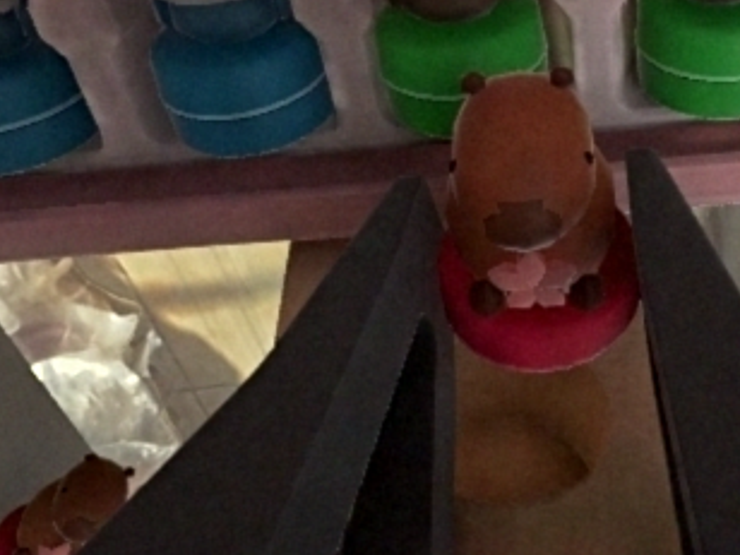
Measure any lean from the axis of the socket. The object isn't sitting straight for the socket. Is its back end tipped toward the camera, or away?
Toward
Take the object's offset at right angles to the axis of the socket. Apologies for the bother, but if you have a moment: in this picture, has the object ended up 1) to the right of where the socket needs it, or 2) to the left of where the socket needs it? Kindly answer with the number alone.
1
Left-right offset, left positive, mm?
-2 mm
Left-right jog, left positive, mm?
2 mm
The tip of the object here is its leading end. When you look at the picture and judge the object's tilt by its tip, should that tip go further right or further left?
The tip should go further left.
